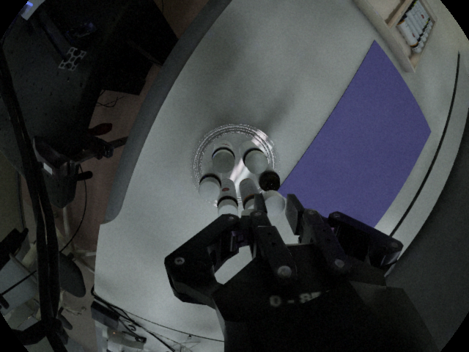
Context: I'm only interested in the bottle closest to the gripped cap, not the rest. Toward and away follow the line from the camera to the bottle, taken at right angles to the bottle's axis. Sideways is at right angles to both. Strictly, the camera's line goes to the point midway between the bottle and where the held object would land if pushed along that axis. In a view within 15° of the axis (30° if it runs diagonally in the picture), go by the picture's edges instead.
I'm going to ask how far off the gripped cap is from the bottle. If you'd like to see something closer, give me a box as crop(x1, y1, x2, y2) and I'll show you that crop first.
crop(220, 140, 320, 240)
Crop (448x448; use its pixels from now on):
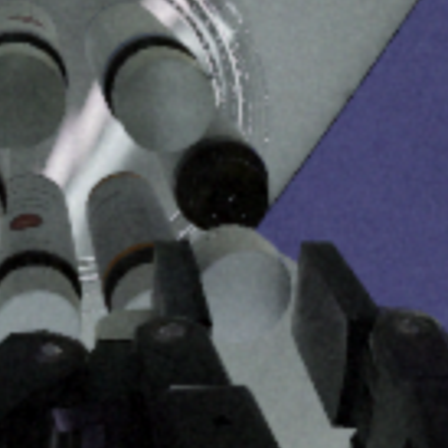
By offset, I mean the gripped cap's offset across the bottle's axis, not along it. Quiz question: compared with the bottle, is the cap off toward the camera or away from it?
Away from it
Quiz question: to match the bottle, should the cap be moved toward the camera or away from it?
Toward it
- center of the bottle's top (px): (232, 202)
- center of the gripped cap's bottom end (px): (226, 269)
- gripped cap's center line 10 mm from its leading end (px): (238, 290)
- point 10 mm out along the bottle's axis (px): (242, 218)
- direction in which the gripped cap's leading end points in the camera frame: [-0.06, -0.30, 0.95]
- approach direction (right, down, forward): [-0.06, -0.32, 0.95]
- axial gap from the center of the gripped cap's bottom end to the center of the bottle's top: 20.7 mm
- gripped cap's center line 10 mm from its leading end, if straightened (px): (238, 290)
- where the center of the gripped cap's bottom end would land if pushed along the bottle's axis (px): (206, 230)
